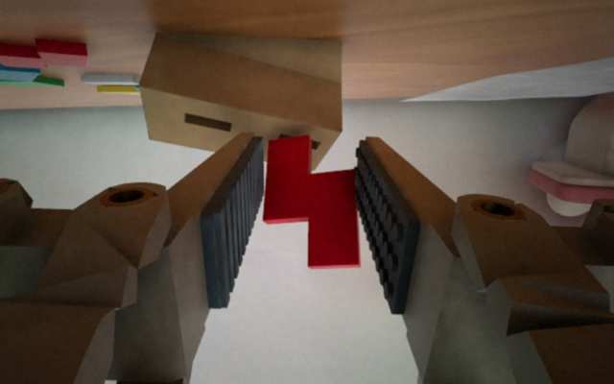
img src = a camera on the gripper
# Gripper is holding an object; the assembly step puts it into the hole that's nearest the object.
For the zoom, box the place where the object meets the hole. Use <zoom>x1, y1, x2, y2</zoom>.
<zoom>160, 90, 410, 340</zoom>
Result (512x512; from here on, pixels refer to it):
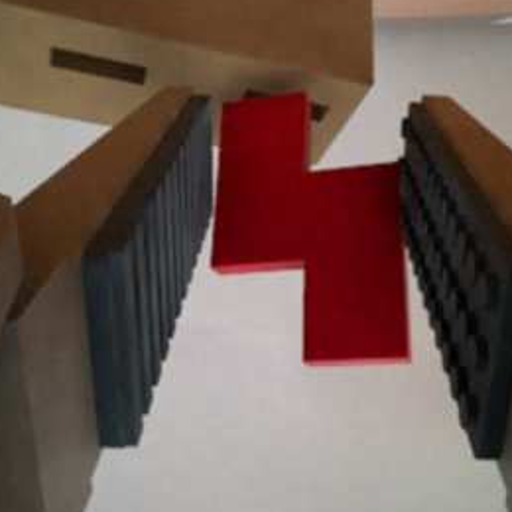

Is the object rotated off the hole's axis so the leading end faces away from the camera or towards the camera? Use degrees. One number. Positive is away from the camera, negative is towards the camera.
-2

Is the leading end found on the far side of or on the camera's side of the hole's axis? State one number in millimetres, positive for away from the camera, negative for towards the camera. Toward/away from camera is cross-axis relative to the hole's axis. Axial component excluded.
-6

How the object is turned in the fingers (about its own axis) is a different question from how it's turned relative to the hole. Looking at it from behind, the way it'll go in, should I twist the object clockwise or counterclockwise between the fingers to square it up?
clockwise

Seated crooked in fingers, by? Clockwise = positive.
-17°

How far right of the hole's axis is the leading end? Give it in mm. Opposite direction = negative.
-3

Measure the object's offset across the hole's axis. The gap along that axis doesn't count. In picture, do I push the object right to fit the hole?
Yes

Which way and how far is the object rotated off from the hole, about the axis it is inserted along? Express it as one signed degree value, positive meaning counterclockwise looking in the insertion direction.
+33°

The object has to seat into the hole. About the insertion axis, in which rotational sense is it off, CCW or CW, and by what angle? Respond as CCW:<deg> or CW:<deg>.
CCW:33

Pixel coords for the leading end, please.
(267, 103)

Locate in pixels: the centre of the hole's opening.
(285, 106)

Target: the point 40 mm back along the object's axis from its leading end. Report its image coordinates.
(256, 334)

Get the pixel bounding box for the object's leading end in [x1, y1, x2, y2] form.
[222, 90, 311, 115]

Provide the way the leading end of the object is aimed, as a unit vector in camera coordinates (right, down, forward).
[0.02, -0.91, 0.41]

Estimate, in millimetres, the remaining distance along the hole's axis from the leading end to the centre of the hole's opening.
4 mm

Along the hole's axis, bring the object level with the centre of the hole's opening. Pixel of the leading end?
(268, 86)
